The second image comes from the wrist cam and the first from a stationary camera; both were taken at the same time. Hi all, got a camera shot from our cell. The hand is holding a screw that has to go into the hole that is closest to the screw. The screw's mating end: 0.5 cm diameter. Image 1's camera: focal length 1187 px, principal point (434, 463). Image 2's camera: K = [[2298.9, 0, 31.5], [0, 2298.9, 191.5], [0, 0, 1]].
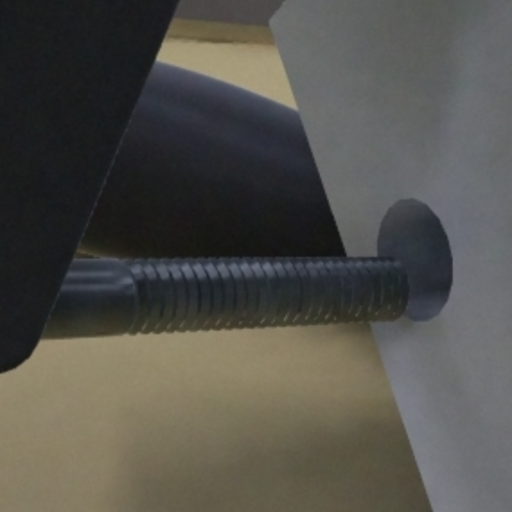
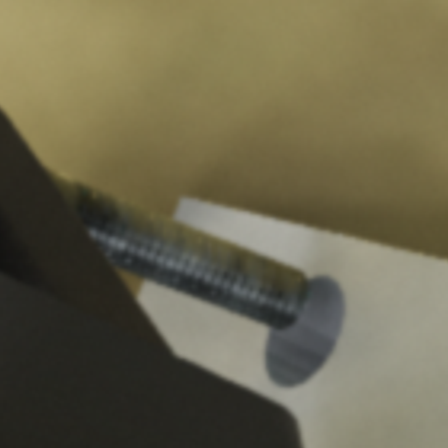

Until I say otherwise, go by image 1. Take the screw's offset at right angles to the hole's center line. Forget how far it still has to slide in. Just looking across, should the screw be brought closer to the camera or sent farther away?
closer
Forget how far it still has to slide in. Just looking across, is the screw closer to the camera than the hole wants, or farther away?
farther away
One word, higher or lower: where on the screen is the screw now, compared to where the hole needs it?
lower
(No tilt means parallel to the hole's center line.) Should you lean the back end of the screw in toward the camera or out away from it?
away
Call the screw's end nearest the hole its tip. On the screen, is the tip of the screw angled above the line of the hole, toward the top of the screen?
No
